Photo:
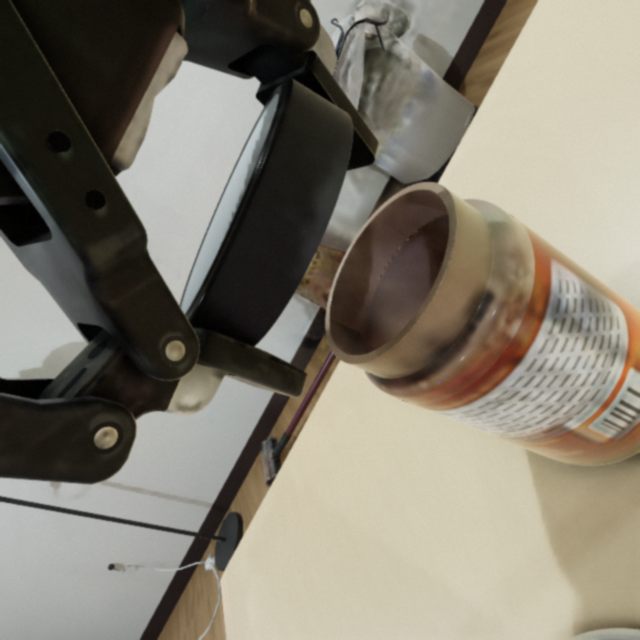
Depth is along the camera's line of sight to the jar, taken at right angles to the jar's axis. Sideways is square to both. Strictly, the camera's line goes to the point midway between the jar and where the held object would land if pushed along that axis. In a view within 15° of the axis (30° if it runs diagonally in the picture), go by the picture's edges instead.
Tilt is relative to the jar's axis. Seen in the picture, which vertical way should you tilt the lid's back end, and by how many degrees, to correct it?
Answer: Up, 2°

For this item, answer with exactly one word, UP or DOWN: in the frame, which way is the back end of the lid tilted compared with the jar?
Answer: DOWN

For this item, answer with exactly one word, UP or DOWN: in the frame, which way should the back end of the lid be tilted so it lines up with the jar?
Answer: UP

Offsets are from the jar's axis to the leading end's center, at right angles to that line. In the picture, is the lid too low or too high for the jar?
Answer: It's too low in the picture.

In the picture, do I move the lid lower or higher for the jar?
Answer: Move it higher in the picture.

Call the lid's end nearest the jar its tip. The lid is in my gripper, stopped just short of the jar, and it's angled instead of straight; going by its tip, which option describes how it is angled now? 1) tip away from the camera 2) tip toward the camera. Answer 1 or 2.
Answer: 2

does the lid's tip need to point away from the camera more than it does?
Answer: yes

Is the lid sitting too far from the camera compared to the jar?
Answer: No
